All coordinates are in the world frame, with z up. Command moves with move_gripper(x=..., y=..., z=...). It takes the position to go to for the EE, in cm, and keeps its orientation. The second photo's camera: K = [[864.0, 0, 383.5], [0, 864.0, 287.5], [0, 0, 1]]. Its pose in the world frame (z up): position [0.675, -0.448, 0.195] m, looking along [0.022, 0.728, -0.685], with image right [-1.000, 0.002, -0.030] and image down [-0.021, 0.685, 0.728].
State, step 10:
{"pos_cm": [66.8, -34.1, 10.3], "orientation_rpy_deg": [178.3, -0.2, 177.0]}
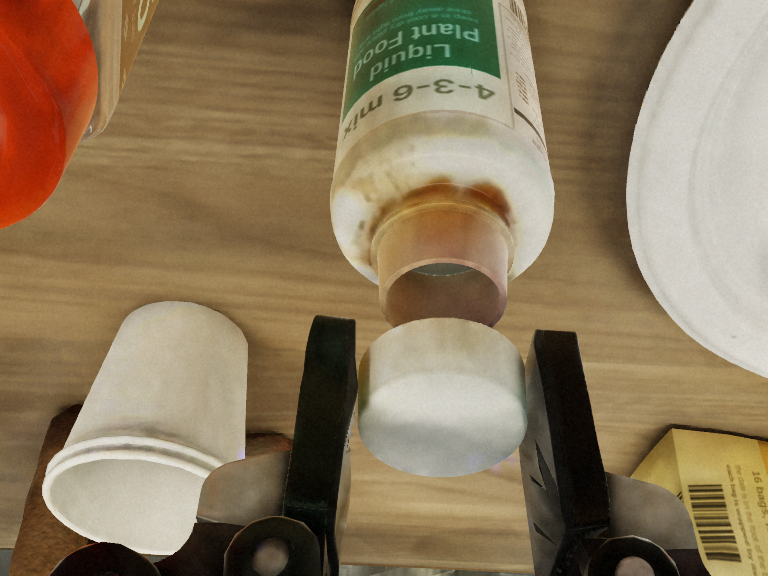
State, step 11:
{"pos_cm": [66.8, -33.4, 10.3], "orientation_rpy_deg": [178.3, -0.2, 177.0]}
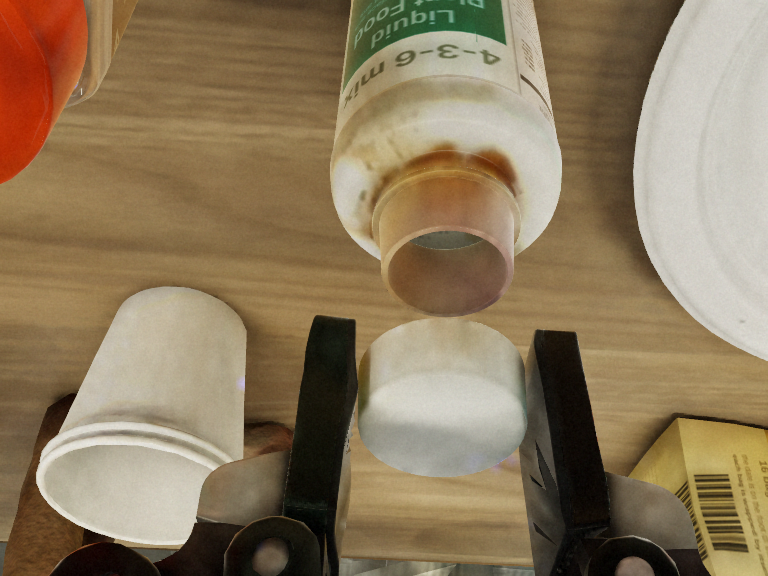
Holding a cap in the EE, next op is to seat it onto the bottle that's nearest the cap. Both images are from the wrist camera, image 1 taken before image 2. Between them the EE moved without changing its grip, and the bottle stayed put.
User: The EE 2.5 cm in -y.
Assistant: move_gripper(x=66.8, y=-35.9, z=10.3)
